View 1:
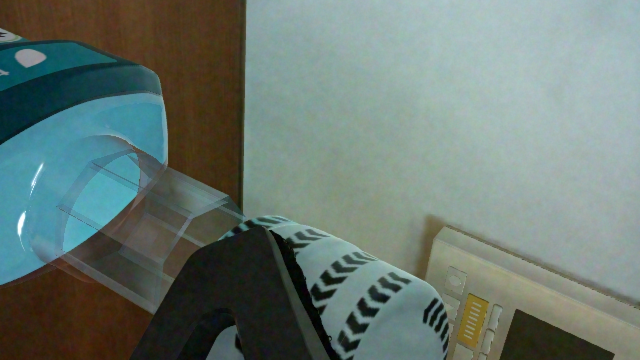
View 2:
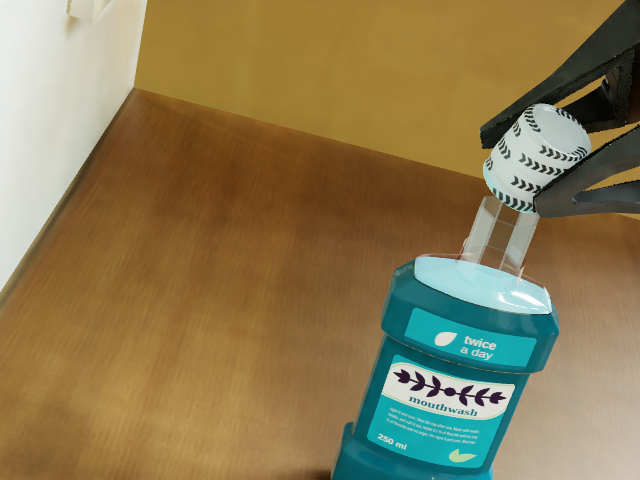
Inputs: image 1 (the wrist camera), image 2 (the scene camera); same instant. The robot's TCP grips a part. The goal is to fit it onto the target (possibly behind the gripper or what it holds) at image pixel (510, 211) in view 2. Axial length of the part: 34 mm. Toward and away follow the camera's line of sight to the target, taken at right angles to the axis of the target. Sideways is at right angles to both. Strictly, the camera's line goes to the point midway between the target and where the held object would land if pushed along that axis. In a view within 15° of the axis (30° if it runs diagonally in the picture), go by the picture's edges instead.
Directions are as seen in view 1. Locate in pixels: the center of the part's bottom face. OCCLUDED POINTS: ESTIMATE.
(250, 299)

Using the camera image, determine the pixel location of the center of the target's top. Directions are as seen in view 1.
(202, 262)

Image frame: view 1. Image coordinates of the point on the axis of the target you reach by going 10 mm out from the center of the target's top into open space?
(245, 285)

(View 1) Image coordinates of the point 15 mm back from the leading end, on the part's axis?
(306, 331)

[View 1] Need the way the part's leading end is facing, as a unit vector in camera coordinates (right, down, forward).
[-0.69, -0.24, 0.68]

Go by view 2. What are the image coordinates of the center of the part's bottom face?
(515, 185)

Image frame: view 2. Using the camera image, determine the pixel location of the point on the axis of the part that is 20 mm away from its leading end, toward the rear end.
(541, 153)

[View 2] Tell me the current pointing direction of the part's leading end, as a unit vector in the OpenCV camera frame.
[-0.40, 0.61, 0.68]

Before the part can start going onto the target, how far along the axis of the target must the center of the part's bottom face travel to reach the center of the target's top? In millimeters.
11 mm

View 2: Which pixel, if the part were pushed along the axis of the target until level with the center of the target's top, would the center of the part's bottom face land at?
(507, 206)

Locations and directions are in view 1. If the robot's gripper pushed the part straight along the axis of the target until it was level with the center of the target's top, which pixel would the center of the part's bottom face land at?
(206, 275)

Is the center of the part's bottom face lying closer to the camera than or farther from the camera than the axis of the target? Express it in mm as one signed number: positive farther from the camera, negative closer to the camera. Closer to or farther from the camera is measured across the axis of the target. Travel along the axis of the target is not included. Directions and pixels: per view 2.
+3

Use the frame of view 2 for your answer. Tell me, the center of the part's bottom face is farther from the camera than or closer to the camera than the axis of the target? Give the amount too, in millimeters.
3 mm farther

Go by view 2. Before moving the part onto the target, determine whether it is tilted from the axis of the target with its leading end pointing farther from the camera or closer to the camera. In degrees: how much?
11 degrees farther

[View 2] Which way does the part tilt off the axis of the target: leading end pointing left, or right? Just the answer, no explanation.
left
